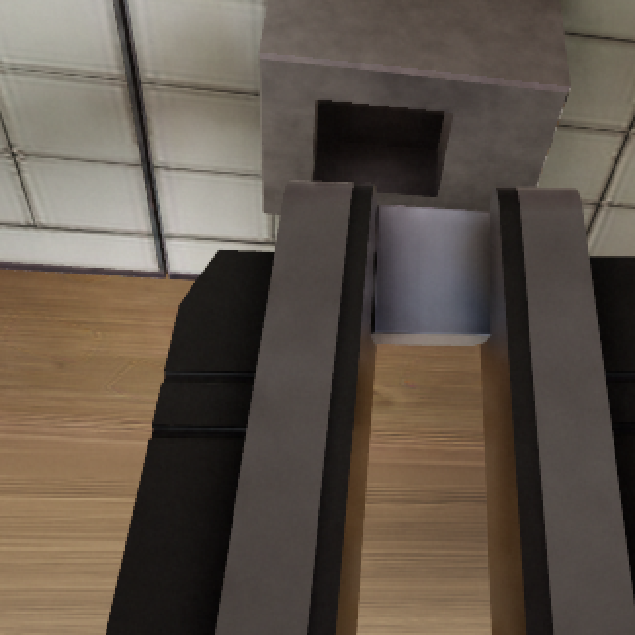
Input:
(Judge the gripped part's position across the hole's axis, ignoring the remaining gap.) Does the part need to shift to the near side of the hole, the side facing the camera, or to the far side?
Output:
near
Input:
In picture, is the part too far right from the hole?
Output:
Yes
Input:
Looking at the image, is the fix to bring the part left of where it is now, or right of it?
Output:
The fix is to bring it left.
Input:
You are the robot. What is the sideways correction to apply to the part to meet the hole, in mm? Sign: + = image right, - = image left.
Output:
-4.7 mm
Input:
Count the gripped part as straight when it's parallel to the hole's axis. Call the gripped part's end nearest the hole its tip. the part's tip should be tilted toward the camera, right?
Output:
no
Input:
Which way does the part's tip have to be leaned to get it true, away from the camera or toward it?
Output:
Away
